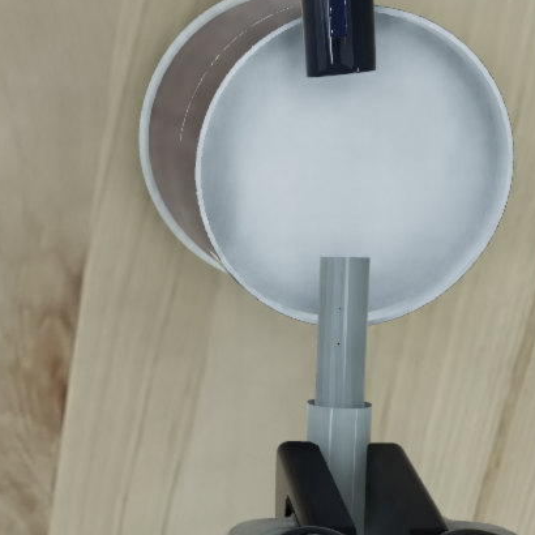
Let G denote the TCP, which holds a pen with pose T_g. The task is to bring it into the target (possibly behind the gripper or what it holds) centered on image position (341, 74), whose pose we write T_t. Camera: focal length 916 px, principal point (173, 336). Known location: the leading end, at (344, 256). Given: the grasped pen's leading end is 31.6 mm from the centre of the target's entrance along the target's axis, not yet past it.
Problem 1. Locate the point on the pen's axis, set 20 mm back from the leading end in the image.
(340, 367)
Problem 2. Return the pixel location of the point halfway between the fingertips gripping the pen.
(334, 490)
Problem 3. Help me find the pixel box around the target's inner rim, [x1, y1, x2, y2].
[311, 71, 370, 77]
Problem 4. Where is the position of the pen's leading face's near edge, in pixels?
(345, 257)
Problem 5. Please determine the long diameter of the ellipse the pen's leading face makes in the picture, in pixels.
50
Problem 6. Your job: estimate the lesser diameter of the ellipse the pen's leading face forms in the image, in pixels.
0
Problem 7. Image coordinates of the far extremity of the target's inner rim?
(341, 74)
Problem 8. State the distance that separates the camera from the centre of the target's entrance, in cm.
17.3 cm
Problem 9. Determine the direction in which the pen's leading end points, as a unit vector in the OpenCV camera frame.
[0.02, -1.00, -0.09]
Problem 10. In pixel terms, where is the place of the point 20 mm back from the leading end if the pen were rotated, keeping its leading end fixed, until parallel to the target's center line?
(350, 362)
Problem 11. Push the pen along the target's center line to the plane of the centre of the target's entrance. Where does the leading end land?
(334, 75)
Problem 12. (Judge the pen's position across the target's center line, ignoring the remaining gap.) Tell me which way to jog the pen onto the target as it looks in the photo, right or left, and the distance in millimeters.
Right, 1.1 millimeters
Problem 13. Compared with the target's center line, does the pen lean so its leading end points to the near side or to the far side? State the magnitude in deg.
11° to the far side
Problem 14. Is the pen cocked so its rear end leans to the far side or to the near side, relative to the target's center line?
Near side
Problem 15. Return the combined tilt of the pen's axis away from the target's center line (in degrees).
12
